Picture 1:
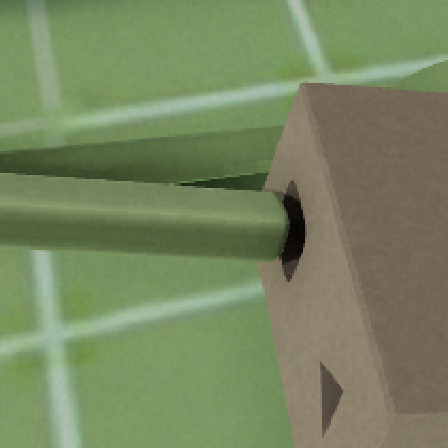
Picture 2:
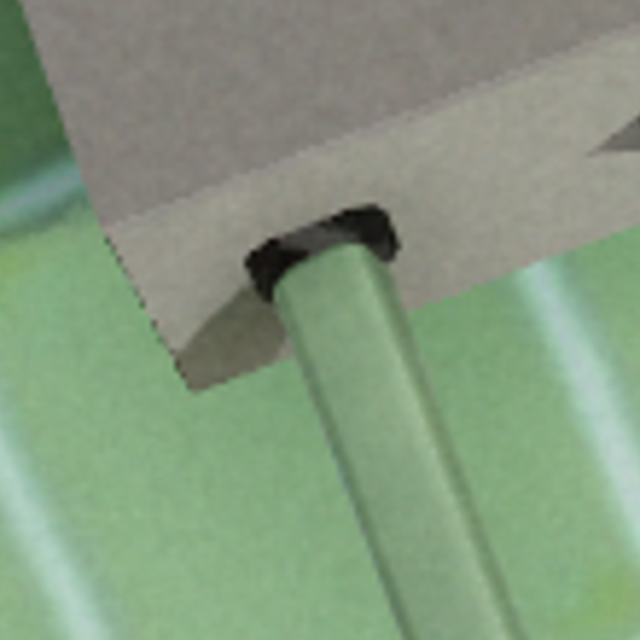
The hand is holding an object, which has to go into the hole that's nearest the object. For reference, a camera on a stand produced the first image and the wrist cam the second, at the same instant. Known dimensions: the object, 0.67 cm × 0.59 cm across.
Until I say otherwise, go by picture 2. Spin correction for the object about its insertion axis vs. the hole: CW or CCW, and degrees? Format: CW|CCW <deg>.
CW 13
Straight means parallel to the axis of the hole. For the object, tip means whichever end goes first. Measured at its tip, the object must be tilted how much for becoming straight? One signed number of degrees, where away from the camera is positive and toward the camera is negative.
-4°
